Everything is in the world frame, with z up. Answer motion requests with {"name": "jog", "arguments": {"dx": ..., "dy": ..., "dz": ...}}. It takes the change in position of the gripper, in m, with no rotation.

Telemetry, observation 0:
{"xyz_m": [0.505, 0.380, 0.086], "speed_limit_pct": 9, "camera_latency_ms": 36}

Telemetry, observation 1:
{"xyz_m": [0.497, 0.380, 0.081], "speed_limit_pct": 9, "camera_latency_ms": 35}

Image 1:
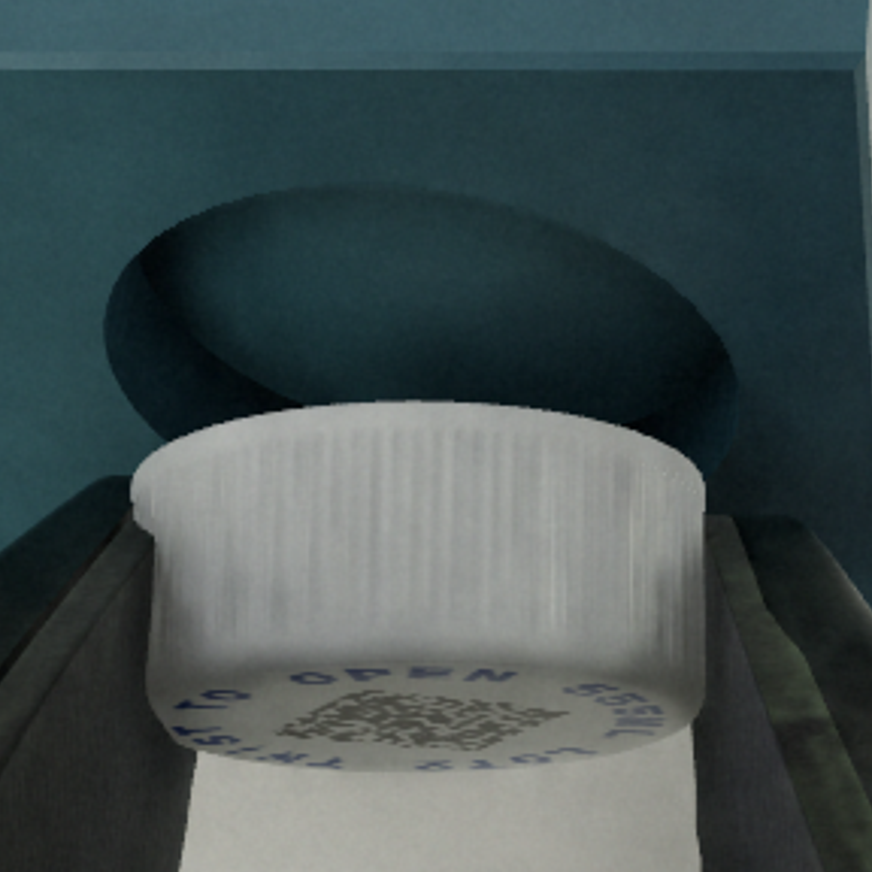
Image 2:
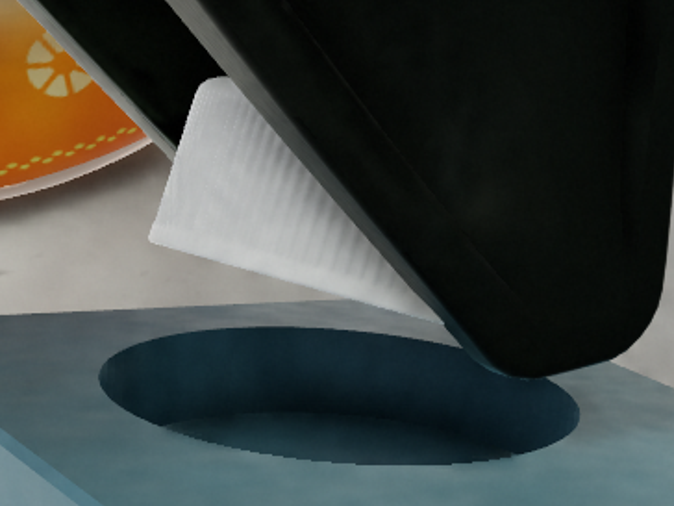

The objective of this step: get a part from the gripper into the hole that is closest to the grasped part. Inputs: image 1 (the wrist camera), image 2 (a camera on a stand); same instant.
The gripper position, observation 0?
[0.505, 0.380, 0.086]
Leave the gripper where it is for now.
{"name": "jog", "arguments": {"dx": 0.000, "dy": 0.000, "dz": 0.000}}
